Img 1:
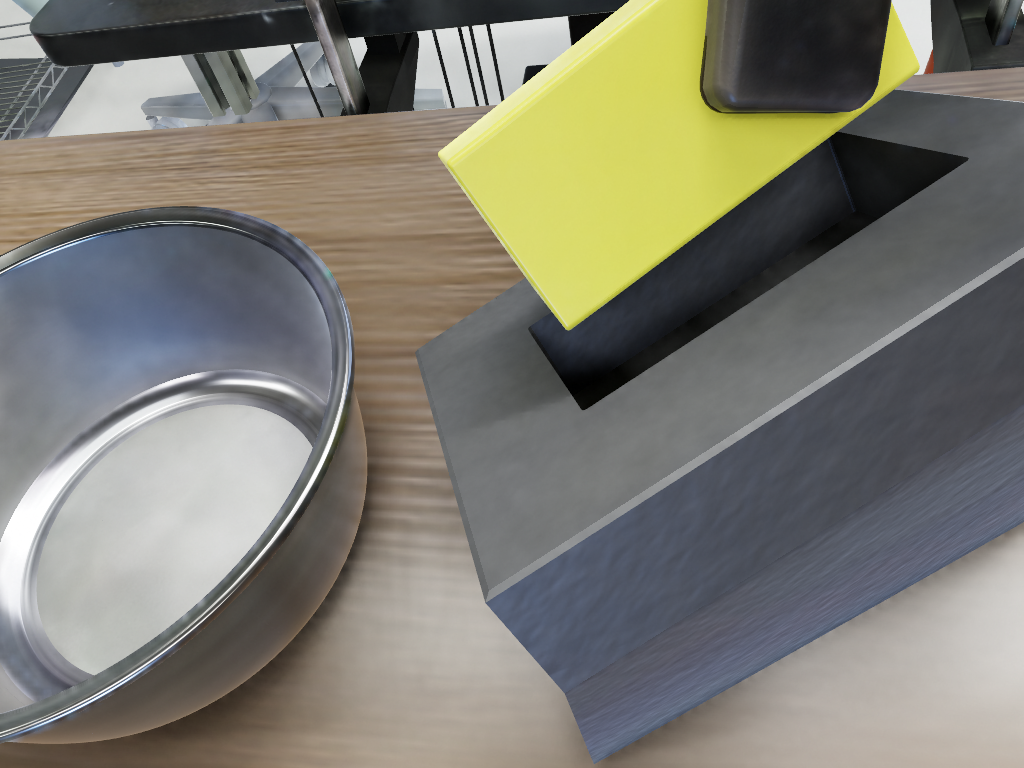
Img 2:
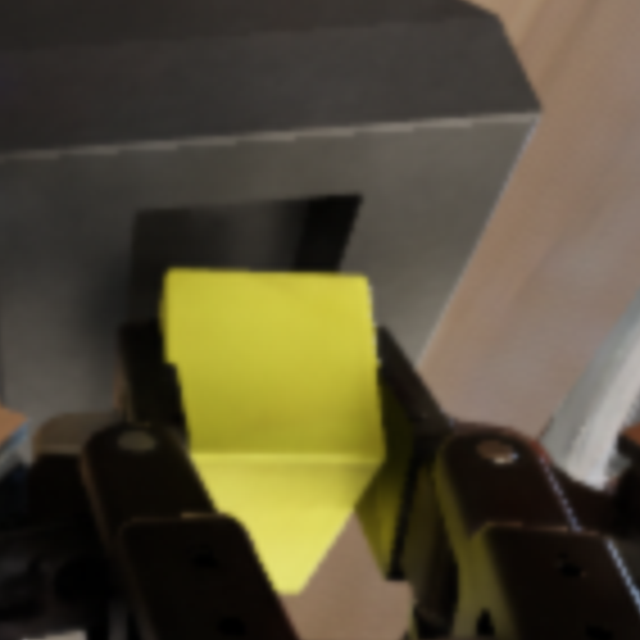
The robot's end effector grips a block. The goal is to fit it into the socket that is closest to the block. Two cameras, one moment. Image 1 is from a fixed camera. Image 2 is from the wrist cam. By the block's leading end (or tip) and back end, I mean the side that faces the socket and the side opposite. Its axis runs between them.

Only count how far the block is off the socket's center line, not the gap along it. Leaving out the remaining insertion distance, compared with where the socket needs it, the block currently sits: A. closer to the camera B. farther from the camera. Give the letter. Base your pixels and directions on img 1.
B
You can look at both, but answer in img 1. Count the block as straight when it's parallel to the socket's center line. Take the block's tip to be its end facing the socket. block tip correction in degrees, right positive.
-6
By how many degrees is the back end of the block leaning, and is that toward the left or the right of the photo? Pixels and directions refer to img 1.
6°, toward the left.
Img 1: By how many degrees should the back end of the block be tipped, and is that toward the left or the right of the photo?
6°, toward the right.
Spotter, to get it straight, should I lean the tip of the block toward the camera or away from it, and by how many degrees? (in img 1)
Away from the camera, 6°
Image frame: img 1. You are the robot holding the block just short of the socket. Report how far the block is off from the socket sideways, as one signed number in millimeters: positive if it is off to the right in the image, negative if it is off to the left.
+1.8 mm
